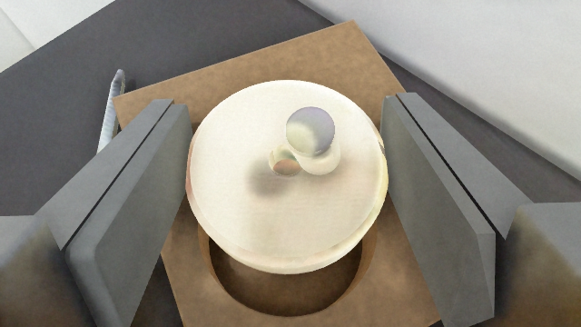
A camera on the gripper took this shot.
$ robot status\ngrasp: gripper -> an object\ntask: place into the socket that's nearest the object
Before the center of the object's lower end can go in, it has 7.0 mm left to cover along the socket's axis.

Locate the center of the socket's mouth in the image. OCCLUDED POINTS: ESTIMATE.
[288, 219]
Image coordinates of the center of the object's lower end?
[287, 182]
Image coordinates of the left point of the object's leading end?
[199, 174]
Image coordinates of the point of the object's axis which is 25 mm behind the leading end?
[284, 126]
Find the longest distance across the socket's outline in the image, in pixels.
180 px
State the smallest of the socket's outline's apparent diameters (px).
174 px
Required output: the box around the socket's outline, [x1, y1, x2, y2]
[198, 141, 377, 316]
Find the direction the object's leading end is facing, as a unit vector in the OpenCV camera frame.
[0.01, 0.41, 0.91]
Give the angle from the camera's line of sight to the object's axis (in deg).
21°
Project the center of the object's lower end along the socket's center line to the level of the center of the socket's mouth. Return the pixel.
[286, 193]
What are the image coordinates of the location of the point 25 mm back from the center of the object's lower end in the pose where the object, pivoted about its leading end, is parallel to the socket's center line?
[292, 125]
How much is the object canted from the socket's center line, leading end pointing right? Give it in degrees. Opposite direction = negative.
3
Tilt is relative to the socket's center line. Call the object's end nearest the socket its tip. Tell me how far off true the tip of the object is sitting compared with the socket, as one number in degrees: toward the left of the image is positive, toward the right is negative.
-3°
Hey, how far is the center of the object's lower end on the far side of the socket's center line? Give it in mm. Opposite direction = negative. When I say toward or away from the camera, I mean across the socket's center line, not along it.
7
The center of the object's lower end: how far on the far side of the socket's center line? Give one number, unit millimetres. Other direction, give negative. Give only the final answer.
7
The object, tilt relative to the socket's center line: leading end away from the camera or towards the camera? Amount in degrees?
Away, 1°
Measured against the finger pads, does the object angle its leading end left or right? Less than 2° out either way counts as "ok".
ok
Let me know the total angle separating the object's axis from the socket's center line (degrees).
3°
